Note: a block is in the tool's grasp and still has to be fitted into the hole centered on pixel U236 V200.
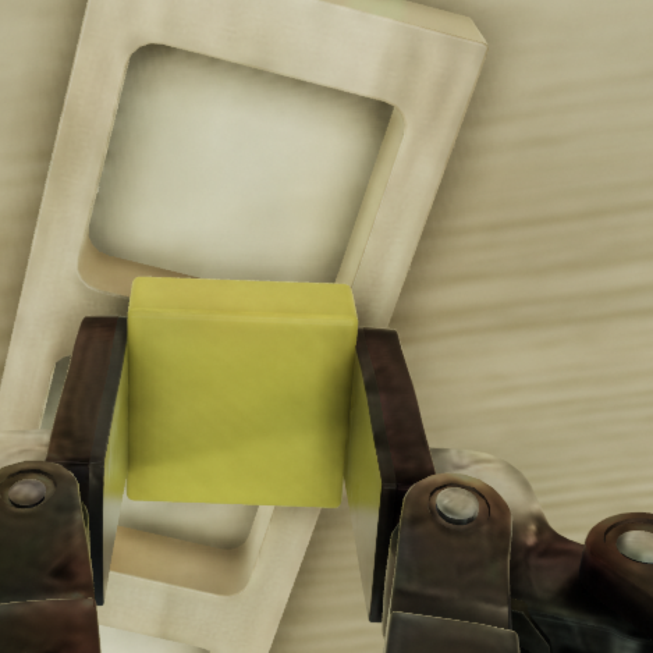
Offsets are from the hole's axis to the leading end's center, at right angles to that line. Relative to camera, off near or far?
Far
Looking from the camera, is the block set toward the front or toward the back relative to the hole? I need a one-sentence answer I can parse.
It is set toward the back.
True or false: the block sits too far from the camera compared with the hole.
True
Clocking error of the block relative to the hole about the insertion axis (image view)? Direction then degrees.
CCW 13 deg
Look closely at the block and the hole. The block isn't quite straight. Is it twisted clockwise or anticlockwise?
anticlockwise
